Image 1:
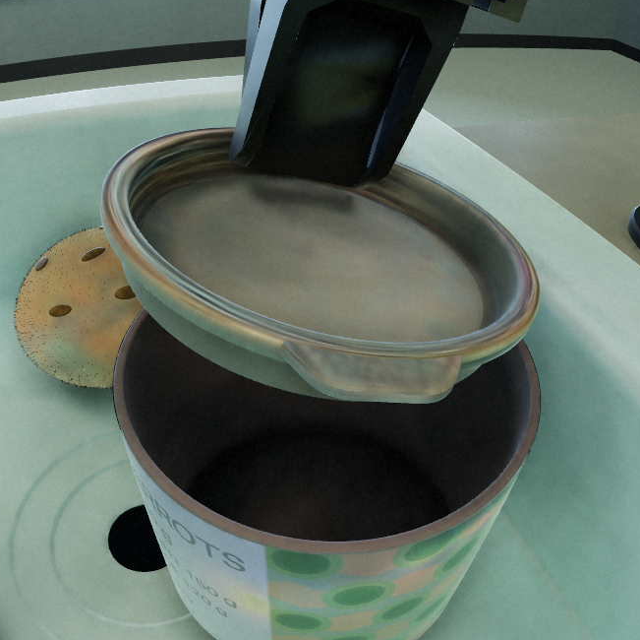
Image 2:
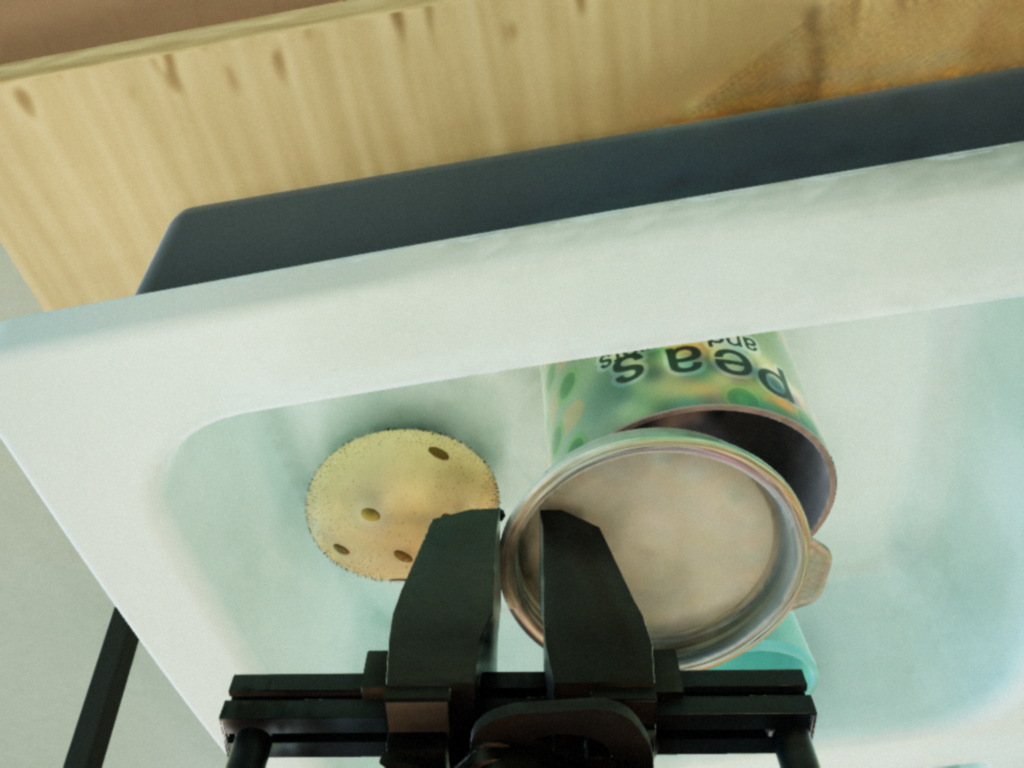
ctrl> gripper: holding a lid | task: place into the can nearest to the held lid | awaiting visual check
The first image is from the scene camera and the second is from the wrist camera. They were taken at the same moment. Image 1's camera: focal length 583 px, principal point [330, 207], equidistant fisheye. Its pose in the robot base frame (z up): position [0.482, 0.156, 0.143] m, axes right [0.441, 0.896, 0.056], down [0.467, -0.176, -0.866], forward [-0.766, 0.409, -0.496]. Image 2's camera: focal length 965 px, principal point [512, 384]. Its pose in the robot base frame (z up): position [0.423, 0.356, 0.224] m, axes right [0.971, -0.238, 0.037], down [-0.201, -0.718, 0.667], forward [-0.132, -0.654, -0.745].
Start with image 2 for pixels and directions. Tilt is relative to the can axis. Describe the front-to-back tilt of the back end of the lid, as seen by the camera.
Leaning toward the camera
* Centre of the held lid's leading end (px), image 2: [648, 540]
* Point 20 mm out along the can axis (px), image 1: [338, 243]
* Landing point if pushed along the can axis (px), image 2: [643, 509]
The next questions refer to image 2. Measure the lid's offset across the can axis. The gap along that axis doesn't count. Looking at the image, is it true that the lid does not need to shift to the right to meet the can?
No
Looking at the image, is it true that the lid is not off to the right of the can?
Yes
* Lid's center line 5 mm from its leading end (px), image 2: [651, 555]
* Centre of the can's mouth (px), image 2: [694, 508]
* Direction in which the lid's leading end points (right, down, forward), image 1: [-0.25, 0.88, 0.41]
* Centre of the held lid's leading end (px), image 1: [315, 263]
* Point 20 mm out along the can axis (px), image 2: [711, 581]
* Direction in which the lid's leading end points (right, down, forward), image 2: [0.00, -0.50, 0.87]
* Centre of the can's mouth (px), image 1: [329, 357]
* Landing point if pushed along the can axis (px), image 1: [313, 308]
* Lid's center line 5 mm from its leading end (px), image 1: [323, 235]
